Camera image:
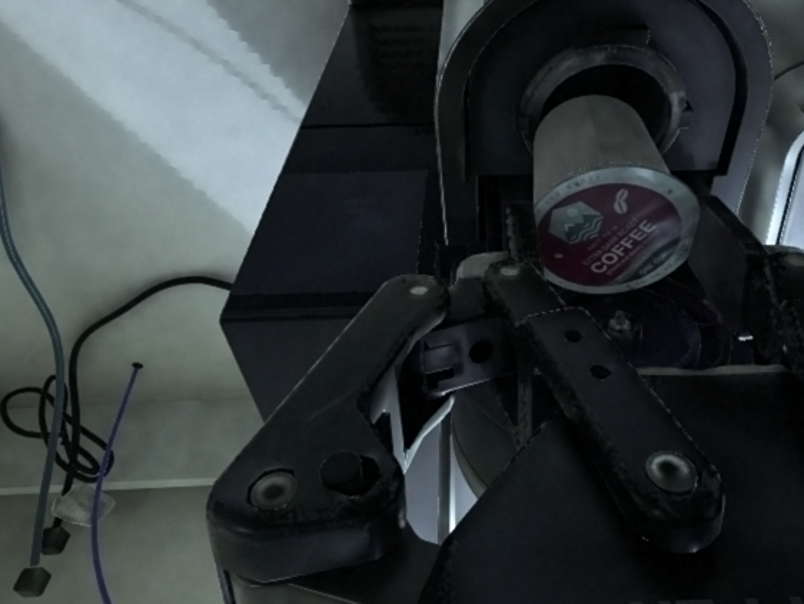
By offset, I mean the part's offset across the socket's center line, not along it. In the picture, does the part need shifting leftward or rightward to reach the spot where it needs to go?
It needs shifting rightward.

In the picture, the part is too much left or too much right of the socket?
Too much left
